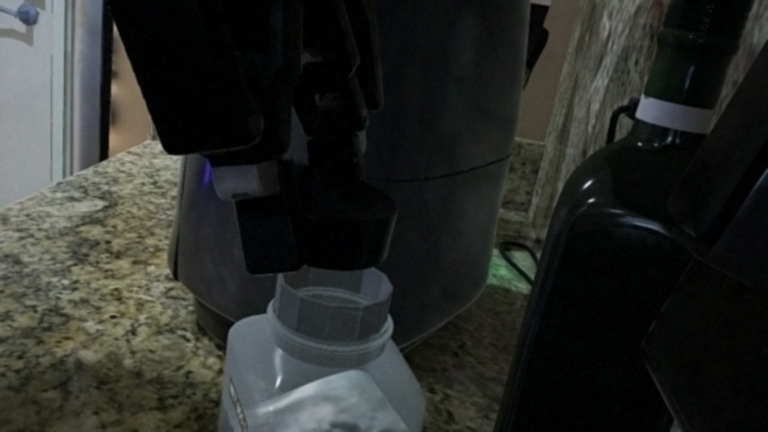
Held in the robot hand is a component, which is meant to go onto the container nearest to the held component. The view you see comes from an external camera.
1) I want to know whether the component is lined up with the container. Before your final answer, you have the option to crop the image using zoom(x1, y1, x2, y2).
zoom(170, 62, 540, 432)
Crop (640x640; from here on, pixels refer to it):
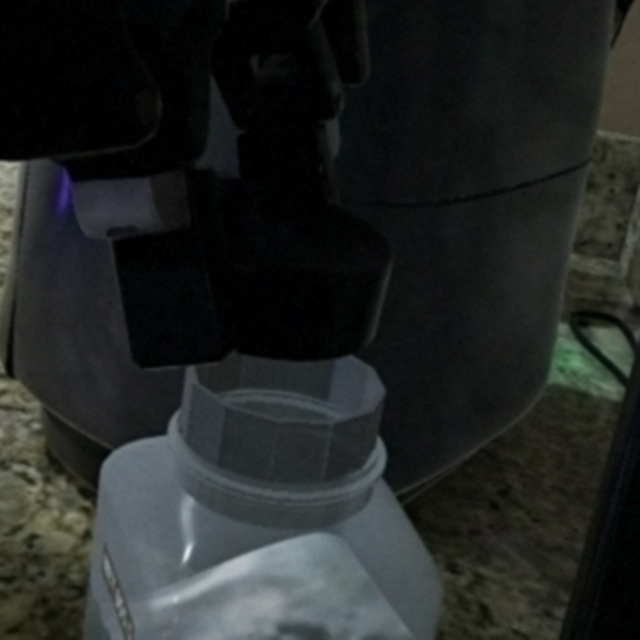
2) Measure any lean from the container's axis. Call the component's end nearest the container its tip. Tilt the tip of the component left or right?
Right
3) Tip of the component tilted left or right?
Left
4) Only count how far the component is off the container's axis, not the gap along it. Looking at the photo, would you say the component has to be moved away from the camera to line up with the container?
Yes
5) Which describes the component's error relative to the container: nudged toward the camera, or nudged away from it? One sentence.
It's nudged toward the camera.
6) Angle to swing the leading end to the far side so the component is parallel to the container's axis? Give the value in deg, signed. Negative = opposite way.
-0.9
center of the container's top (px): (287, 375)
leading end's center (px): (252, 302)
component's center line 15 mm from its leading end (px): (267, 239)
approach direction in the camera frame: [-0.17, 0.93, 0.33]
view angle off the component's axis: 67.3 degrees
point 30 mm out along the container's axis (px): (305, 262)
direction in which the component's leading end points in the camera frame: [-0.25, 0.91, 0.33]
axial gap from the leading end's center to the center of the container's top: 27 mm
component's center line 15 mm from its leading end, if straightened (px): (261, 237)
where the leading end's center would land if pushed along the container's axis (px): (235, 413)
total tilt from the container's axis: 4.8 degrees
